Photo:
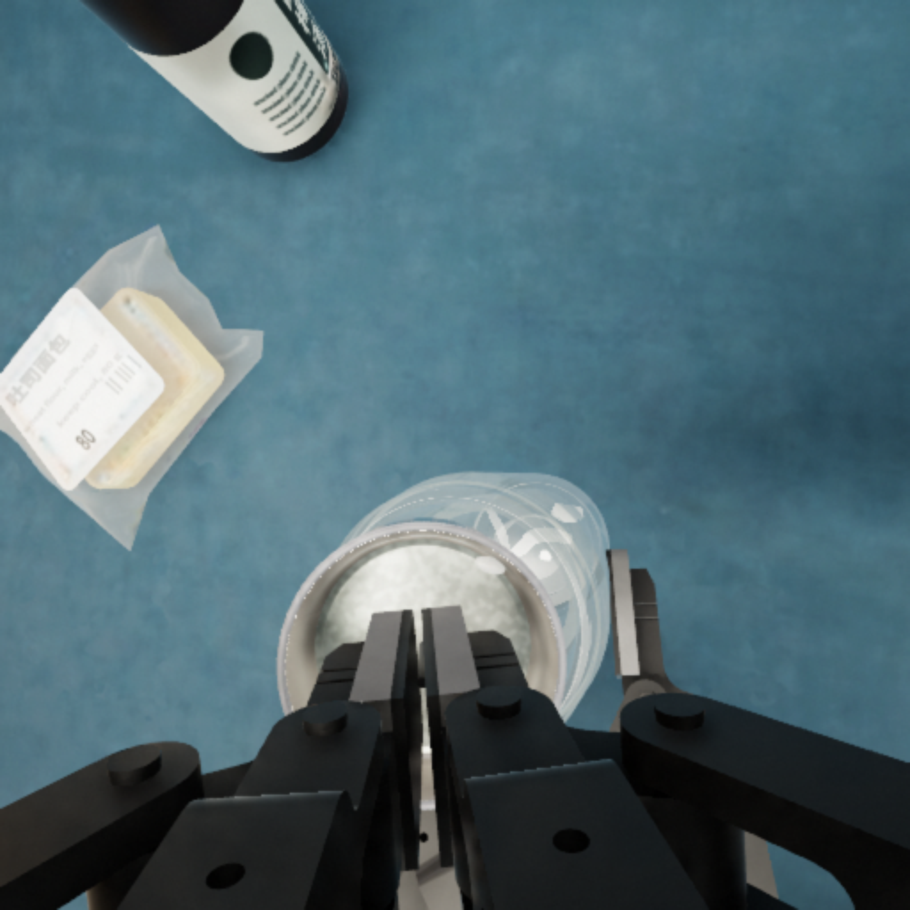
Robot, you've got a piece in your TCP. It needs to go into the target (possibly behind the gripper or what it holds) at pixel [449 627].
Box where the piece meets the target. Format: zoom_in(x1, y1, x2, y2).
zoom_in(250, 390, 690, 830)
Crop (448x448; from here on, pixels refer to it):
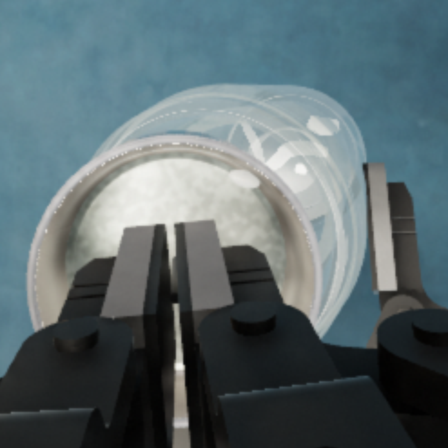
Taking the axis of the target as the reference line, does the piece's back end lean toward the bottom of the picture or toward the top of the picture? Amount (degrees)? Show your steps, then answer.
Leading end at (176, 247)
30 mm back along its center line: (175, 299)
If it were straight, that would be at (129, 289)
The difference has a component of 8.0 px toward the bottom of the picture
At about 6.26 px/mm, that's 8.0 / 6.26 = 1.3 mm
Its back end leans asin(1.3 / 30) = 2° that way, so its leading end points toward the top of the picture
Final answer: down, 2°
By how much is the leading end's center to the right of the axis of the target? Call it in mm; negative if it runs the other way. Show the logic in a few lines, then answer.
Leading end at (176, 247), target at (203, 242)
Gap along the axis ≈ 8.2 mm
Pushed straight in, it lands at (186, 238)
Its miss has a component of 16.7 px to the left
Scale that way ≈ 4.6 px/mm
Offset = 16.7 / 4.6 = 3.6 mm
Final answer: -3.6
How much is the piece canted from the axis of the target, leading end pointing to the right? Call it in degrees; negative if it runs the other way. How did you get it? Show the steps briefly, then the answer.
Leading end at (176, 247)
30 mm back along its center line: (175, 299)
If it were straight, that would be at (129, 289)
The difference has a component of 44.4 px to the right
At about 6.01 px/mm, that's 44.4 / 6.01 = 7.4 mm
Its back end leans asin(7.4 / 30) = 14° that way, so its leading end points to the left
Final answer: -14
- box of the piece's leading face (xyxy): [59, 130, 293, 362]
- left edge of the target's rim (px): (82, 236)
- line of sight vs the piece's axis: 16°
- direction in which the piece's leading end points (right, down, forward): [-0.03, -0.02, 1.00]
